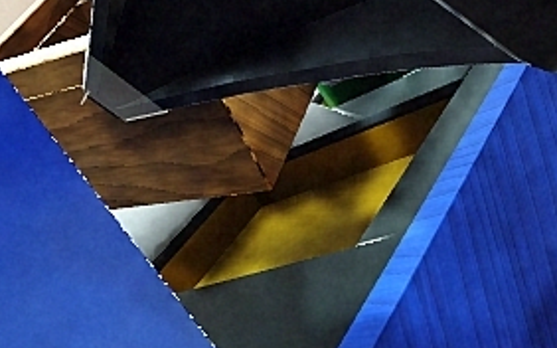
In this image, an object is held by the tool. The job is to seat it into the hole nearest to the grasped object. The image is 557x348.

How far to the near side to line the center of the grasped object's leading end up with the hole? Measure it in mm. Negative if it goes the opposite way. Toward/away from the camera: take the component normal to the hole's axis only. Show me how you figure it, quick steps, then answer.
Bottom at x=189, y=132, hole at x=279, y=198
Gap along the axis ≈ 16.1 mm
Pushed straight in, it lands at x=232, y=194
Its miss has a component of 29.7 px to the far side
Scale that way ≈ 1.34 px/mm
Offset = 29.7 / 1.34 = 22.2 mm
Answer: +22.2
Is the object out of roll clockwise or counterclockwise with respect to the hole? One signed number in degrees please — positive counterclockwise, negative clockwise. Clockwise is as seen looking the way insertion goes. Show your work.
Across its bottom, its midline runs from x=91, y=150 to x=308, y=110
Matched to the hole, that would run from x=97, y=143 to x=303, y=118
So it's rolled about 6° counterclockwise
Answer: +6
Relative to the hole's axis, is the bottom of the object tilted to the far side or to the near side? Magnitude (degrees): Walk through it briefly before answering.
If it were straight, the object would be seen about 81° from end-on
It's seen about 64° from end-on
Its upper end leans 81 - 64 = 17° to the near side, so its bottom points to the far side
Answer: 17° to the far side
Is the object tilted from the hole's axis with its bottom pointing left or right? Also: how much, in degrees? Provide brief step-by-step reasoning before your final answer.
Bottom at x=189, y=132
10 mm back along its center line: x=167, y=93
If it were straight, that would be at x=161, y=92
The difference has a component of 4.5 px right
At about 4.91 px/mm, that's 4.5 / 4.91 = 0.9 mm
Its upper end leans asin(0.9 / 10) = 5° that way, so its bottom points left
Answer: 5° left
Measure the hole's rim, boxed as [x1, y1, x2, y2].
[109, 78, 463, 309]
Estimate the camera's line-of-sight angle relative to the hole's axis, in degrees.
74
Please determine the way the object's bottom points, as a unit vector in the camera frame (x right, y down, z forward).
[0.47, 0.77, 0.43]
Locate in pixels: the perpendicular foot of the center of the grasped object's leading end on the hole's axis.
x=229, y=126
